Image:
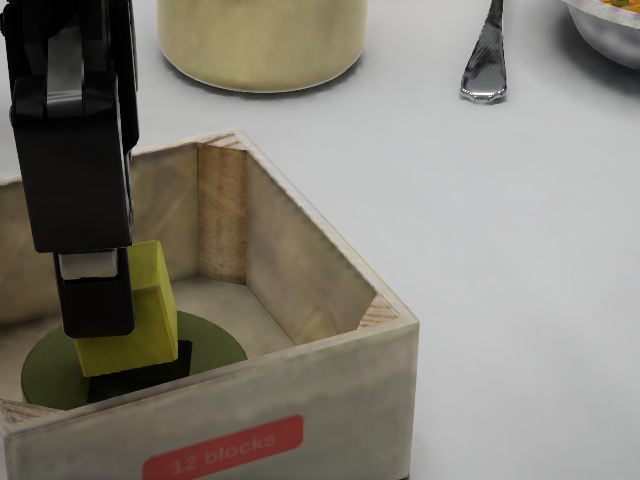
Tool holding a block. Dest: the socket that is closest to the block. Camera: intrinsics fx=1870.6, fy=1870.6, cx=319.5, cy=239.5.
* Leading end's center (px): [131, 344]
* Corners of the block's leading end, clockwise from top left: [86, 327], [177, 310], [178, 361], [84, 379]
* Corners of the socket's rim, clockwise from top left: [88, 337], [192, 340], [185, 405], [76, 402]
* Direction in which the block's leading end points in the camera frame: [0.17, 0.85, 0.50]
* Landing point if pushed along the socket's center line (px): [132, 368]
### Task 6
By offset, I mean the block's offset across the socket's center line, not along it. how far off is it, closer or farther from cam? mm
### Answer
farther, 1 mm
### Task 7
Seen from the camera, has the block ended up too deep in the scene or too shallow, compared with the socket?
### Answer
Too deep
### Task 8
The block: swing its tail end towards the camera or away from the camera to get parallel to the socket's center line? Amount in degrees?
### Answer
4° towards
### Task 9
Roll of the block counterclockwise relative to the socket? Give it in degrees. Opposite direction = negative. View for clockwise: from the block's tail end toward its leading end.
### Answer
5
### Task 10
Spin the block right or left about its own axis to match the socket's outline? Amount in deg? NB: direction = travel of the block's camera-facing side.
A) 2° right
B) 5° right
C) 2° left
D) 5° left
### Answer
D
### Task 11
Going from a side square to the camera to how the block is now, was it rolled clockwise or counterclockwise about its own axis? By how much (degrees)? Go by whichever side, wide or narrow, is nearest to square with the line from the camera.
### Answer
8° clockwise
